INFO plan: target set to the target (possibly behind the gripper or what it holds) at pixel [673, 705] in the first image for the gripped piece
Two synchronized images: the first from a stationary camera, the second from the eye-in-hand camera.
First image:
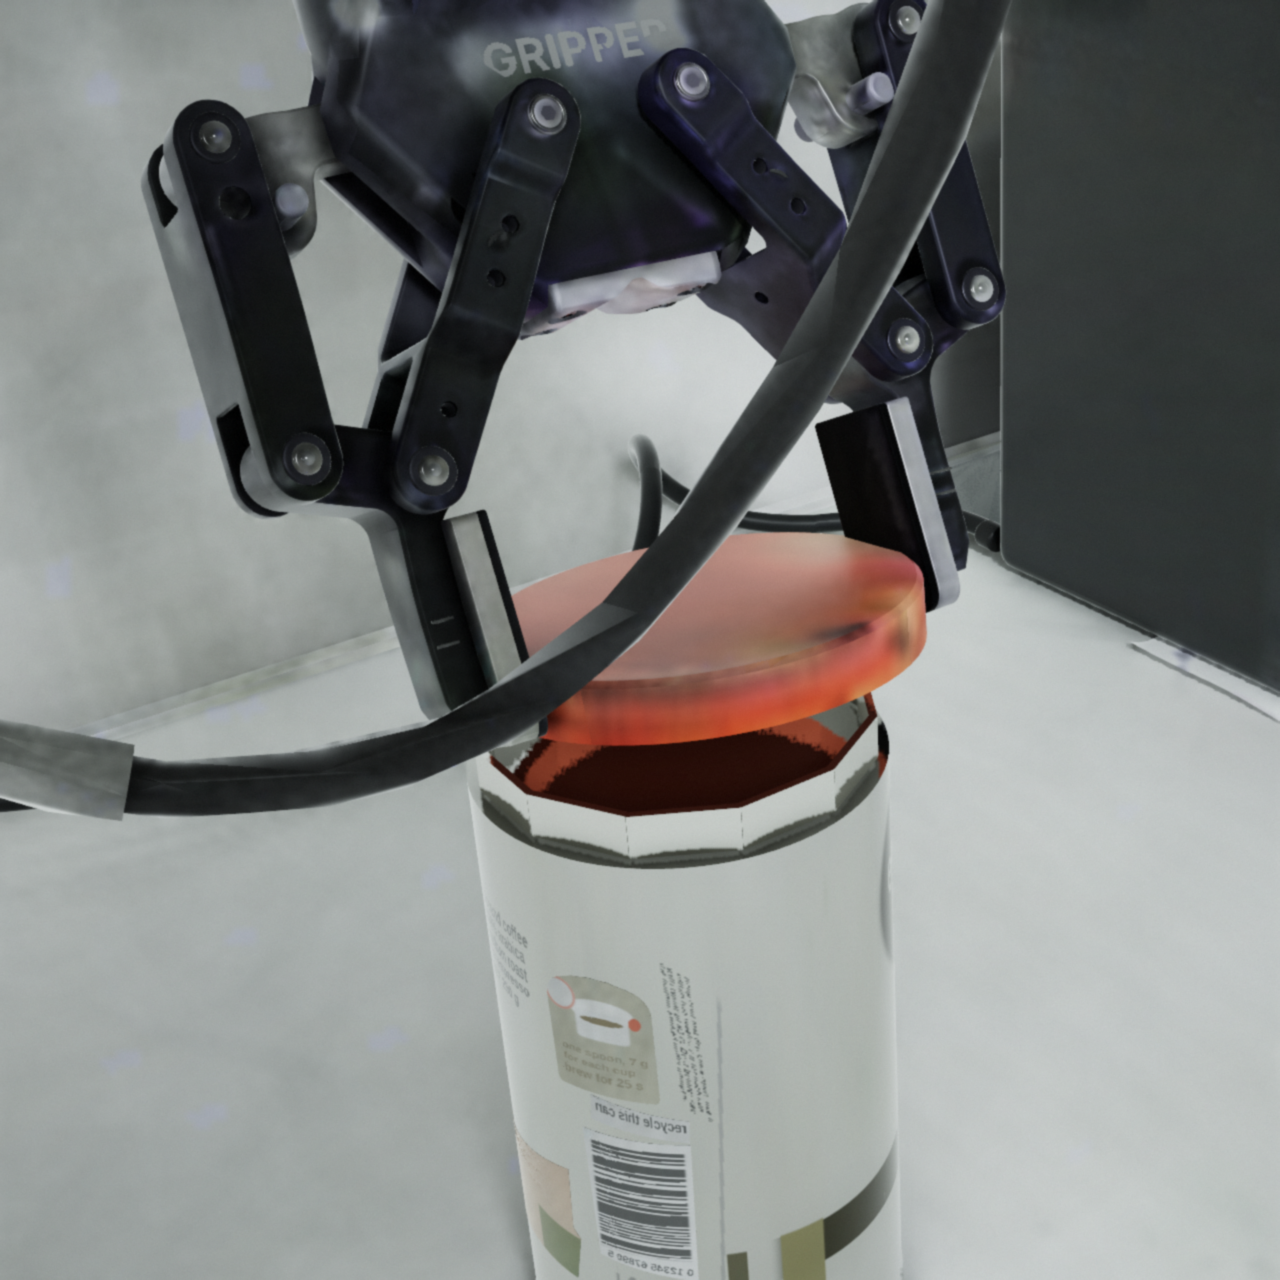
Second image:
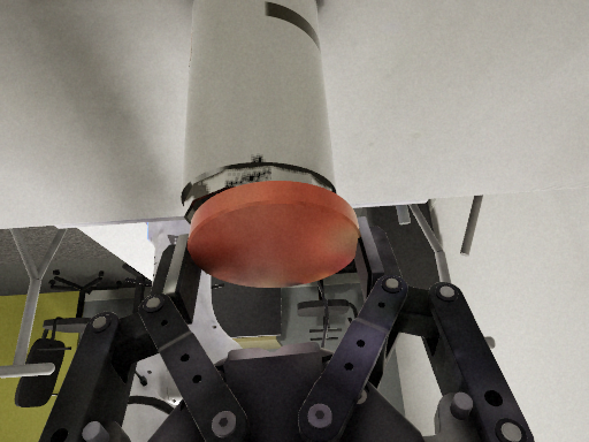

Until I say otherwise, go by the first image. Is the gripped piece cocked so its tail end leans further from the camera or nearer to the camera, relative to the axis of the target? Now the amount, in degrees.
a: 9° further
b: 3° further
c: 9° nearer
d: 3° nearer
a
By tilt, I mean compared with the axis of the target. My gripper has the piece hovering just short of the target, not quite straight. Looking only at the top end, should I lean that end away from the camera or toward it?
Toward the camera.
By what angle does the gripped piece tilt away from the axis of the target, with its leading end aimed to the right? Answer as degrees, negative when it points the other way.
4
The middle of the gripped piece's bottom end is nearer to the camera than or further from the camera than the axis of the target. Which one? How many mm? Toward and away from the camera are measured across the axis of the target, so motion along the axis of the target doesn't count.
Further, 2.8 mm
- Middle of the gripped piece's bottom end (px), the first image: (703, 658)
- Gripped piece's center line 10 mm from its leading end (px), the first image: (694, 602)
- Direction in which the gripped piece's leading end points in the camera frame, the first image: [0.16, 0.94, 0.31]
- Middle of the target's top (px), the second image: (260, 219)
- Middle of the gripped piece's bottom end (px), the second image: (275, 233)
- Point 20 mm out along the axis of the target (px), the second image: (261, 260)
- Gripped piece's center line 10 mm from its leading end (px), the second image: (275, 252)
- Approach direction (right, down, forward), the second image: [-0.06, -0.92, 0.39]
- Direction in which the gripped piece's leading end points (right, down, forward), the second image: [-0.06, -0.83, 0.55]
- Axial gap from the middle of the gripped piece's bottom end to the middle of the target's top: 7.2 mm
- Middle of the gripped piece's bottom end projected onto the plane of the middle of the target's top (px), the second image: (274, 218)
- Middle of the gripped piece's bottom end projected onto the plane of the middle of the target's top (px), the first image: (705, 695)
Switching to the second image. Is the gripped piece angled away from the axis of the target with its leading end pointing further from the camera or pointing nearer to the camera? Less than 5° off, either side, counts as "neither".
Further
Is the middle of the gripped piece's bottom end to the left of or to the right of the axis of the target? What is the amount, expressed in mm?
Right, 6.4 mm
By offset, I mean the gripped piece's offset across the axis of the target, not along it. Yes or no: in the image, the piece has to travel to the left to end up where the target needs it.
Yes
